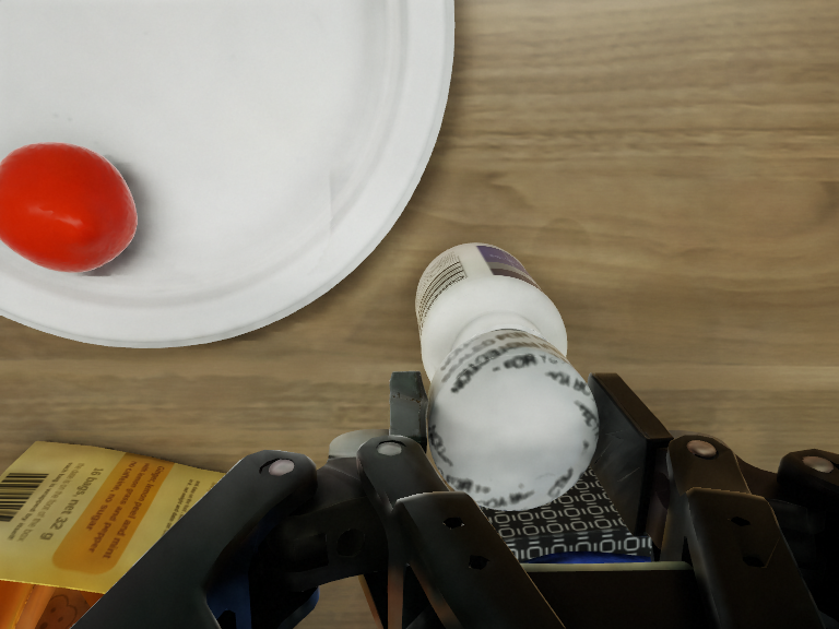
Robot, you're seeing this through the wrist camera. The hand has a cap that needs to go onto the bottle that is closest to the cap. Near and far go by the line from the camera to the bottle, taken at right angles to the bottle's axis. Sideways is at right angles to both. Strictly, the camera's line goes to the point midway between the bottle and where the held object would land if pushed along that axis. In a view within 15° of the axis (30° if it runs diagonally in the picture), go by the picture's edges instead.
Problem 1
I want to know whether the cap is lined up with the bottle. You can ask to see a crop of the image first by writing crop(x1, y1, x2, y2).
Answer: crop(330, 230, 640, 540)
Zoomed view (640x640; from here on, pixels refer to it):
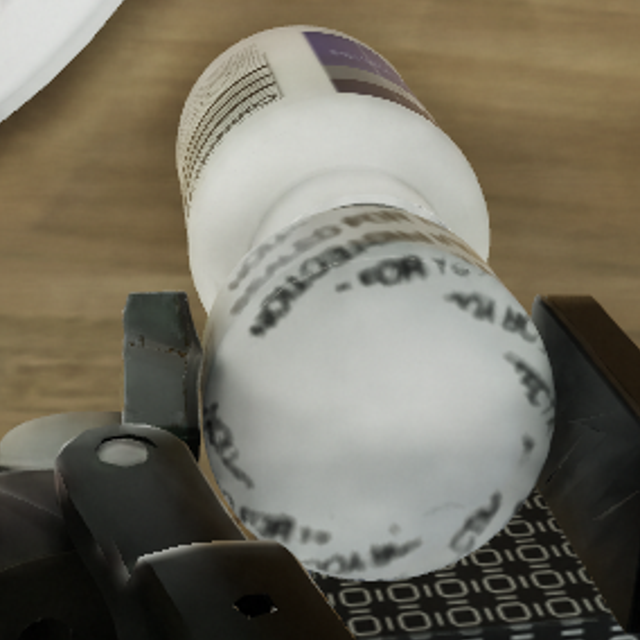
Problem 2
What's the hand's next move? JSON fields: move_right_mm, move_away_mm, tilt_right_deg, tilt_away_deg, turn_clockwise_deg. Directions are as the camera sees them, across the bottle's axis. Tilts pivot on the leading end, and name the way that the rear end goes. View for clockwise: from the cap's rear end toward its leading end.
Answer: {"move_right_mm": 3.3, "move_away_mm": 6.3, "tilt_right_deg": -1, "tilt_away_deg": 1, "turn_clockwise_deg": 0}
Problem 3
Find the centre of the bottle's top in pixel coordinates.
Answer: [362, 299]
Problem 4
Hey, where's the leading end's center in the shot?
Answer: [358, 358]
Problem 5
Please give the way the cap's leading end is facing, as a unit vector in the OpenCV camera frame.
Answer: [-0.06, -0.27, 0.96]
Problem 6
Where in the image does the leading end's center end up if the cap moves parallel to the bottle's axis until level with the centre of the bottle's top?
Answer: [324, 269]
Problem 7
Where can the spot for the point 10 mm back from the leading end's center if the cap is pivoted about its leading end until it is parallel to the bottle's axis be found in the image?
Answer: [372, 395]
